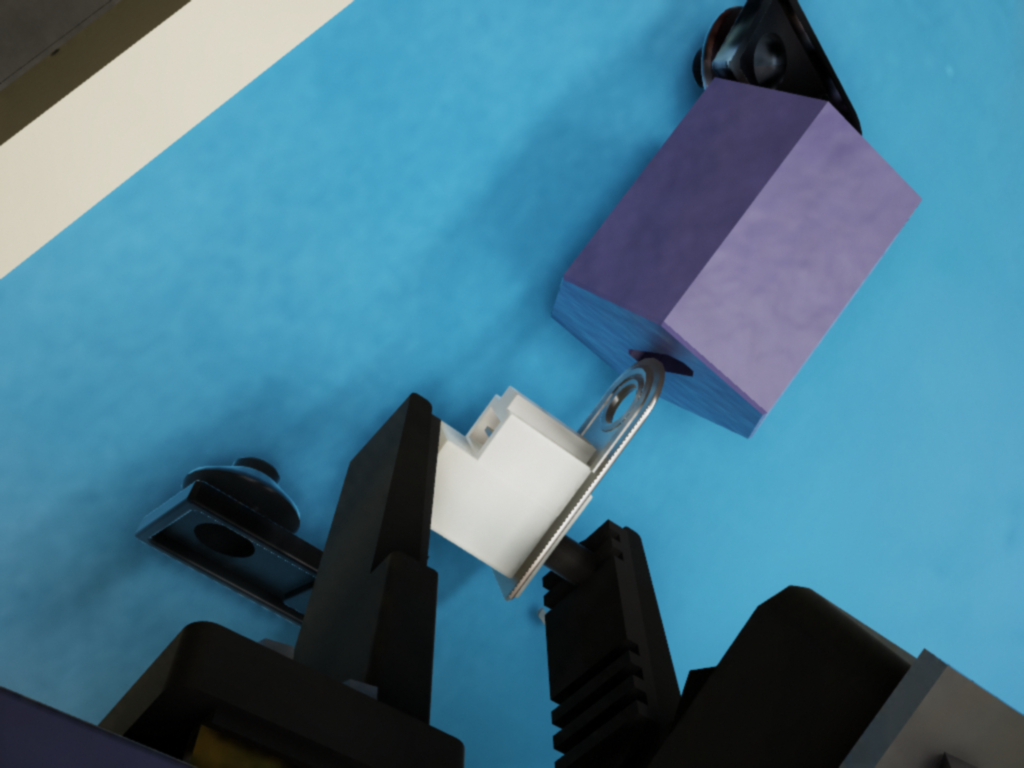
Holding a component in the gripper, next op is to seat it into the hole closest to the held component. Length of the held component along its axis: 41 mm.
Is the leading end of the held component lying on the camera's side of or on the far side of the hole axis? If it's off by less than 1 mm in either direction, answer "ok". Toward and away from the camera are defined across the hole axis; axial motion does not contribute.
camera's side

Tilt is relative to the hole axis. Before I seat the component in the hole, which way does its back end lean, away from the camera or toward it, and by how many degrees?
Away from the camera, by 9 degrees.

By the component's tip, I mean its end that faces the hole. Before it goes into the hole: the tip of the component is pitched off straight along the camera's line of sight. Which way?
Toward the lens
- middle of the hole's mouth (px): (659, 362)
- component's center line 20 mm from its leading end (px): (578, 467)
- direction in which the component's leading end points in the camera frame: [0.59, -0.81, -0.07]
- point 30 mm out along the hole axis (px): (540, 521)

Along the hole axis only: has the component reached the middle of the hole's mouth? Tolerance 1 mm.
yes
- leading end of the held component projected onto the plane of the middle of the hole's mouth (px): (659, 358)
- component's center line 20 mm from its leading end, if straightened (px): (577, 467)
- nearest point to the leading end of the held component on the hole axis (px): (657, 364)
